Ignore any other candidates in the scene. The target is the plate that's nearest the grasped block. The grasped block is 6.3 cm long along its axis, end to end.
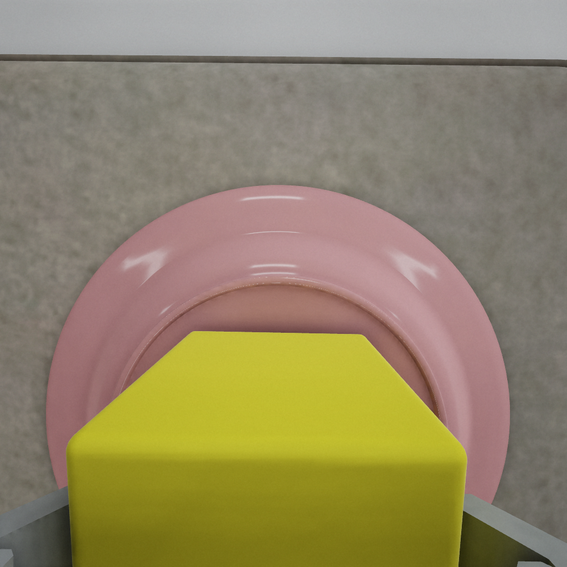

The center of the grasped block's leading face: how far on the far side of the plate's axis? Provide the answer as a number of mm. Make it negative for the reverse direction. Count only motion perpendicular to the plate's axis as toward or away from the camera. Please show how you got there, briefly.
Leading end at [276, 416], plate at [277, 445]
Gap along the axis ≈ 4.9 mm
Pushed straight on, it lands at [276, 410]
Its miss has a component of 35.5 px to the near side
Scale that way ≈ 2.72 px/mm
Offset = 35.5 / 2.72 = 13.1 mm
So: -13.1

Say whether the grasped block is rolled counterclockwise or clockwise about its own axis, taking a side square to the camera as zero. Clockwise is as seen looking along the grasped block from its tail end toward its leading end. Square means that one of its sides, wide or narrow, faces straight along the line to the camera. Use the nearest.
counterclockwise

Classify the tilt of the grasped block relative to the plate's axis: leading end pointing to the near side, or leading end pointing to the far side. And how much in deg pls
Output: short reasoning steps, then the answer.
If it were straight, the grasped block would be seen about 24° from end-on
It's seen about 29° from end-on
Its tail end leans 29 - 24 = 5° to the far side, so its leading end points to the near side
So: near side, 5°

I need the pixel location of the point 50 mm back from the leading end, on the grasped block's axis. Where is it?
[267, 551]

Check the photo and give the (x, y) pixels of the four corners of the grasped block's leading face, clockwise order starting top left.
[190, 330], [364, 333], [357, 498], [192, 494]

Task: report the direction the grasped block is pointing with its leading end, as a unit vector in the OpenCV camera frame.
[0.01, -0.11, 0.99]

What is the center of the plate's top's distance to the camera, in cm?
13.1 cm

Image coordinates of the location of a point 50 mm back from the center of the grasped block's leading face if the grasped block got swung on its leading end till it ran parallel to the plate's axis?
[269, 533]

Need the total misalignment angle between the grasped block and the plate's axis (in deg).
4°
